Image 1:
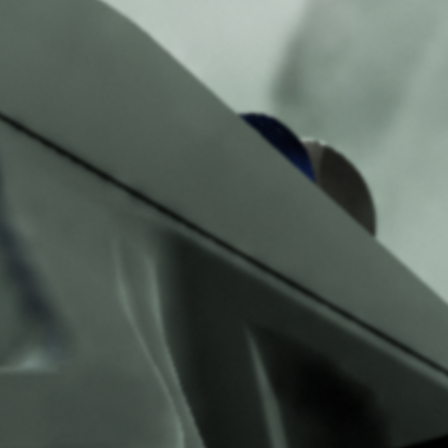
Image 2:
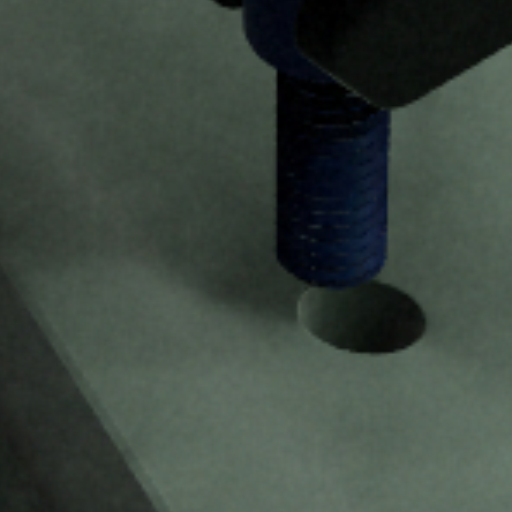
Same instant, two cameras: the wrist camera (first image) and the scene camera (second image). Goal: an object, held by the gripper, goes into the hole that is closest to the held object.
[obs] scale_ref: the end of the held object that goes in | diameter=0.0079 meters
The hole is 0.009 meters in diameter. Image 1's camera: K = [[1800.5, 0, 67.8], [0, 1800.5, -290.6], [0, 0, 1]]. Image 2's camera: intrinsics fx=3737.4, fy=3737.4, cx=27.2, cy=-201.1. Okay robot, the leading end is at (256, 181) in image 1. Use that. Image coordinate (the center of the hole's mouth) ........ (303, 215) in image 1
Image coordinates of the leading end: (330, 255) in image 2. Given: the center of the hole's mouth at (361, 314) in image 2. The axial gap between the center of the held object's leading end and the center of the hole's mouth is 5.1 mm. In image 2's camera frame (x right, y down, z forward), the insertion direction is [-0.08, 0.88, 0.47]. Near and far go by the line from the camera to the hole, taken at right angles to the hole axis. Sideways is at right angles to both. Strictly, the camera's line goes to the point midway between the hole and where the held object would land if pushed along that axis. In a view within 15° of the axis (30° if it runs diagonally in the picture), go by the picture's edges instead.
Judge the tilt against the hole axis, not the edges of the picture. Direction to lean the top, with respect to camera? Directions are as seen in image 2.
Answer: Away from the camera.
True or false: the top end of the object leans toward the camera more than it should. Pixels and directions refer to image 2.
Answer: True
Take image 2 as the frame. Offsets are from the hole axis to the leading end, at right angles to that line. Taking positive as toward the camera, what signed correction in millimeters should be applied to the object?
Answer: -0.8 mm
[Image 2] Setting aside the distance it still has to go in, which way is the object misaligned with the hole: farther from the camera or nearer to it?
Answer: Nearer
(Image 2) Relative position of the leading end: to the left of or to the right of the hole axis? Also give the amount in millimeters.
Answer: 2.8 mm left
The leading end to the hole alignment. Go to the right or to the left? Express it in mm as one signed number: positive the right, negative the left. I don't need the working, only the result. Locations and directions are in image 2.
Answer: 2.8
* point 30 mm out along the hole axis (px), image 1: (57, 333)
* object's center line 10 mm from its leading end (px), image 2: (332, 145)
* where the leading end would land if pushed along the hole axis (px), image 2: (321, 314)
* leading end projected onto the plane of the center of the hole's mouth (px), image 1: (290, 167)
